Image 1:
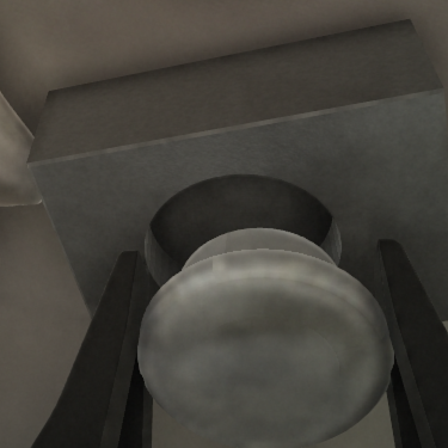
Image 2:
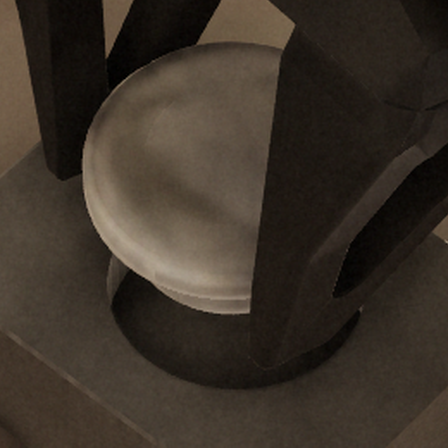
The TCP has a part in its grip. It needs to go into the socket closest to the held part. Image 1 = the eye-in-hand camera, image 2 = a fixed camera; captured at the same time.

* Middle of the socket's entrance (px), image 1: (241, 251)
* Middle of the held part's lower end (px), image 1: (259, 294)
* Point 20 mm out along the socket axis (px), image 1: (246, 332)
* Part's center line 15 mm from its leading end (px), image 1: (263, 356)
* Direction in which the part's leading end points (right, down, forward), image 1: [0.10, -0.48, 0.87]
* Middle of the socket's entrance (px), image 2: (236, 282)
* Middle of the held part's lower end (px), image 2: (233, 225)
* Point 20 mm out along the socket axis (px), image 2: (239, 199)
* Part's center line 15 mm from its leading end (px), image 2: (230, 166)
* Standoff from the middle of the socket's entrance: 9.7 mm
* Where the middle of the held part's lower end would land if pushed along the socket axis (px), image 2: (232, 265)
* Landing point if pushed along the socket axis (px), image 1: (256, 257)

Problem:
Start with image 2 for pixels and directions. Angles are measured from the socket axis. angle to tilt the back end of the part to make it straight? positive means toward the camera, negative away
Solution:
-3.5°

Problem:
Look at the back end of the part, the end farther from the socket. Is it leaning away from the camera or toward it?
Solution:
Toward it

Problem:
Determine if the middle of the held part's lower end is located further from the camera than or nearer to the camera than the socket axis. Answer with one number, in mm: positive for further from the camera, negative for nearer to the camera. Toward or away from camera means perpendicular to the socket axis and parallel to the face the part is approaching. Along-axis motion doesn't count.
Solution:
3.1

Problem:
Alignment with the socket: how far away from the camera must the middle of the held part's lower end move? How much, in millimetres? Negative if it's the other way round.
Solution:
-3.1

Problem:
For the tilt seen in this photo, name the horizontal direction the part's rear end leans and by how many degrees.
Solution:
Left, 2.3°

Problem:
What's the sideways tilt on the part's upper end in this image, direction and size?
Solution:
Left, 2.3°

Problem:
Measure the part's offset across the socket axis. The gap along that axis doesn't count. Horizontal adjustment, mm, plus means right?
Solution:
0.7 mm

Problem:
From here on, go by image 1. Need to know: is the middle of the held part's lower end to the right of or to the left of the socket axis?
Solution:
Right

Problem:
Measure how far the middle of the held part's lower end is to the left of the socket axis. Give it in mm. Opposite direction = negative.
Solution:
-2.8

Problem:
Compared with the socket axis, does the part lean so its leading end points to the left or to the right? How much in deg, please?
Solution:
Right, 1.0 degrees
